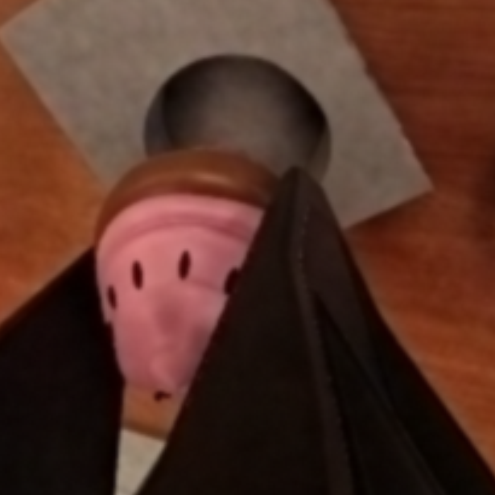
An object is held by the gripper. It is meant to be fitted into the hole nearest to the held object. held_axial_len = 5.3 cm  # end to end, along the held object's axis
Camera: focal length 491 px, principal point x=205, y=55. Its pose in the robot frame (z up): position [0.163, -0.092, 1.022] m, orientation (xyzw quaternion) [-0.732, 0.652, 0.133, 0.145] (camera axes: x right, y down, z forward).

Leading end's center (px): x=224, y=186
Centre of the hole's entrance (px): x=234, y=145
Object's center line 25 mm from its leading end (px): x=207, y=259
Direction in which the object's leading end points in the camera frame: [0.18, -0.39, 0.90]
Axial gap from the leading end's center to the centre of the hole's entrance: 13.5 mm
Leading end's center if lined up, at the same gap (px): x=229, y=167
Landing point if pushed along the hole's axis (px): x=230, y=163
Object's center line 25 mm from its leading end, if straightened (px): x=210, y=245
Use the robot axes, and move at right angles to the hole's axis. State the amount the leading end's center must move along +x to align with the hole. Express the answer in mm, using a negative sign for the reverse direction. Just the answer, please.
5.5
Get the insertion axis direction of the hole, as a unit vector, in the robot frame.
[0.26, 0.25, -0.93]
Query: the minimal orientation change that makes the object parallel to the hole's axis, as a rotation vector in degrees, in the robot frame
[1, 9, 3]
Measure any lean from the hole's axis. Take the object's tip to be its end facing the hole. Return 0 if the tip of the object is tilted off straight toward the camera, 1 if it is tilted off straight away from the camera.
0
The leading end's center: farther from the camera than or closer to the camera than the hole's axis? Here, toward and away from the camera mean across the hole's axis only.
Farther
